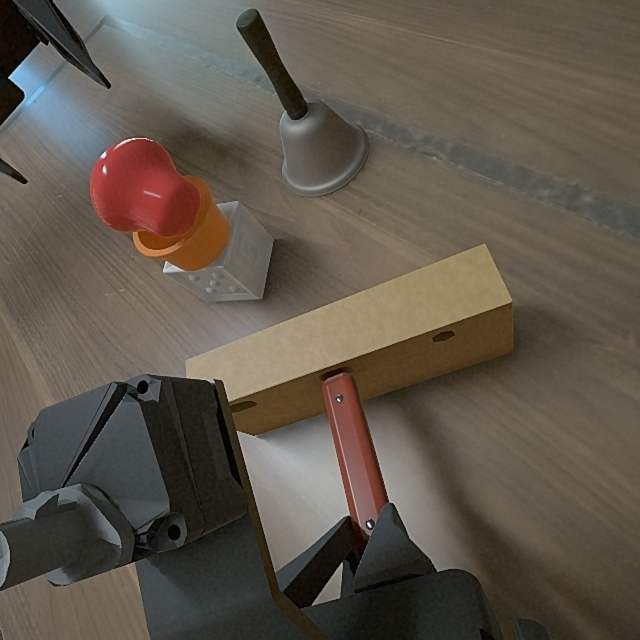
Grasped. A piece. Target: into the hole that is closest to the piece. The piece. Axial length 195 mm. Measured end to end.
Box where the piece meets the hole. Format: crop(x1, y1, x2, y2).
crop(210, 330, 420, 540)
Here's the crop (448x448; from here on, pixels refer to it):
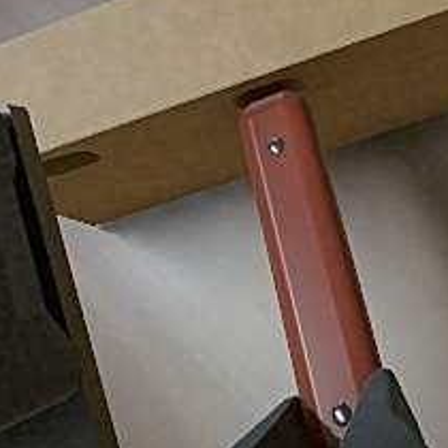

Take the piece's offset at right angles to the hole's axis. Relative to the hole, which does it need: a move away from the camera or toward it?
away

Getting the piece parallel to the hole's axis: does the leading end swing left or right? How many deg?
right, 1°

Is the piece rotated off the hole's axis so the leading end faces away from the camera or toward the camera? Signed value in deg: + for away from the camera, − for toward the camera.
6

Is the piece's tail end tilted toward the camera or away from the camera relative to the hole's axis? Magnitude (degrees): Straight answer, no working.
toward, 6°
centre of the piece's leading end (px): (271, 101)
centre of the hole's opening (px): (268, 93)
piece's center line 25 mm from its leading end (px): (296, 199)
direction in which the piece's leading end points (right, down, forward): [-0.20, -0.80, 0.57]
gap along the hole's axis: 4 mm
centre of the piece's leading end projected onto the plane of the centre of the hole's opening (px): (268, 87)
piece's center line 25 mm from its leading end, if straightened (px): (295, 204)
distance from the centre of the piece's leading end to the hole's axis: 4 mm
